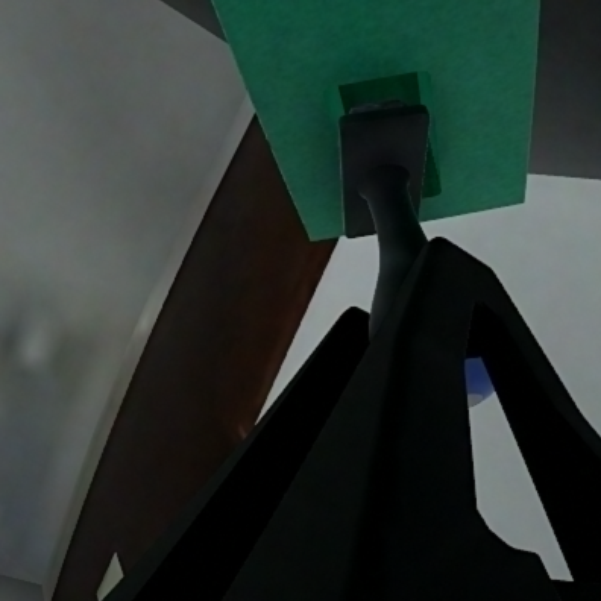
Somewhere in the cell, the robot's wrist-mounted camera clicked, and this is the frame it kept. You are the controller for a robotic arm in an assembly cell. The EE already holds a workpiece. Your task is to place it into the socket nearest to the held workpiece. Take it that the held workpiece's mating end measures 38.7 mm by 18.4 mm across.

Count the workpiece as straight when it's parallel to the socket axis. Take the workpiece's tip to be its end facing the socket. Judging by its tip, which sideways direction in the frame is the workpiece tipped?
Left
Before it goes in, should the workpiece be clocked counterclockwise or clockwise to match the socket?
counterclockwise
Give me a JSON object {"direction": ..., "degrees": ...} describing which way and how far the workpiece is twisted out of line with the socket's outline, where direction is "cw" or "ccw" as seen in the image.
{"direction": "cw", "degrees": 9}
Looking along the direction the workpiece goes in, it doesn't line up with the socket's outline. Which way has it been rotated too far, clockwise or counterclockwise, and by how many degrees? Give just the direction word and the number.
clockwise 9
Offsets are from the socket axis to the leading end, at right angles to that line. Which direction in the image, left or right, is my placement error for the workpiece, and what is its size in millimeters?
Left, 3.3 mm
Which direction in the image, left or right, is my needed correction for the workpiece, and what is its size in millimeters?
Right, 3.3 mm
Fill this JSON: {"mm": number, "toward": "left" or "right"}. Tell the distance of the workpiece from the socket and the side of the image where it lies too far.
{"mm": 3.3, "toward": "left"}
